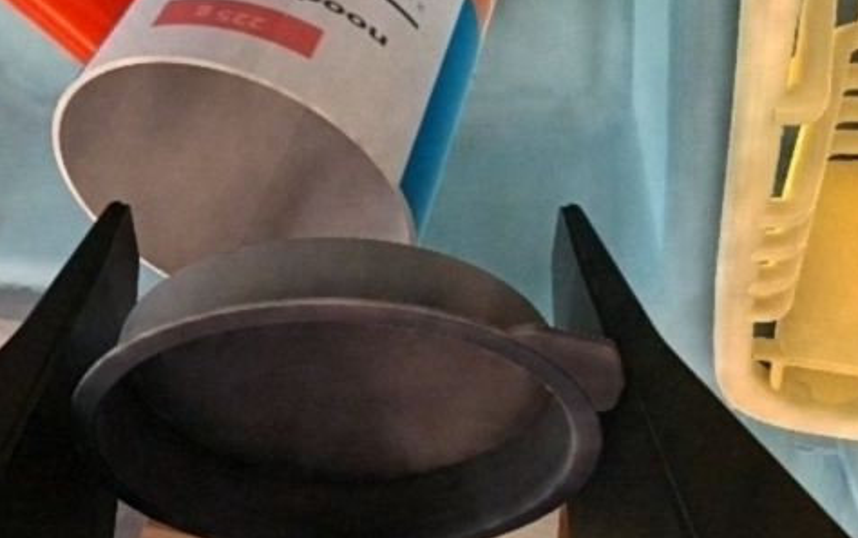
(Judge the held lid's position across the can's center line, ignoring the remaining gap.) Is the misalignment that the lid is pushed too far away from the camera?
No

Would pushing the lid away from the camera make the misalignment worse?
No

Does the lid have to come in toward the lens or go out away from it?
out

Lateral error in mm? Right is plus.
25 mm

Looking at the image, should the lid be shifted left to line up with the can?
Yes

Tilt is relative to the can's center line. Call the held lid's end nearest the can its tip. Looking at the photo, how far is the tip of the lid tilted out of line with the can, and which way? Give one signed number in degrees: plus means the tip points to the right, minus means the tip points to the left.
-14°

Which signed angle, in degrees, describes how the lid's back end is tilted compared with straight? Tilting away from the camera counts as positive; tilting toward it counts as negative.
-7°

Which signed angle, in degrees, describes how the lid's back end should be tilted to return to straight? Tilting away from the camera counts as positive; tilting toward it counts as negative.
+7°

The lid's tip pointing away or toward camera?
away
